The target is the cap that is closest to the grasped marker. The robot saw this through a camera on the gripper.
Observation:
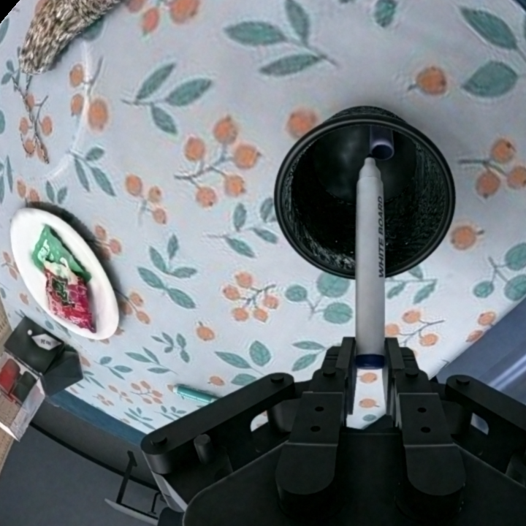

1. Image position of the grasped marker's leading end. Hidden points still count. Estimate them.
[369, 154]
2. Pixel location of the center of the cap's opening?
[382, 152]
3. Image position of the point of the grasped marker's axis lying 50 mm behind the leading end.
[370, 217]
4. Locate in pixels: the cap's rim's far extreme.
[382, 159]
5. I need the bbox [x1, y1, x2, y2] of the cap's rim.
[371, 145, 392, 159]
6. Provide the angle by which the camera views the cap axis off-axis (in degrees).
45°
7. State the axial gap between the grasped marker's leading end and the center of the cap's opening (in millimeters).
6.0 mm
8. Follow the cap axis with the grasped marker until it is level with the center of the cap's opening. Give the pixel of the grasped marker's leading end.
[369, 148]
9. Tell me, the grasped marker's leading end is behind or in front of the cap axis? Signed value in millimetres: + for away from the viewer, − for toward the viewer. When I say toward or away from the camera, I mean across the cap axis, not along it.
-4.2
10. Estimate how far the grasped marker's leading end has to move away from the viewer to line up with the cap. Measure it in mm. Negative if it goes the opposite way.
4.2
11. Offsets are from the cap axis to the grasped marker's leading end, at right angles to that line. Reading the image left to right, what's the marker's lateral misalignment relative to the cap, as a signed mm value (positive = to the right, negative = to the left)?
-8.0 mm
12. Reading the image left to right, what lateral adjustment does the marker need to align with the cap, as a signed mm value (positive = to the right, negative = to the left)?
+8.0 mm
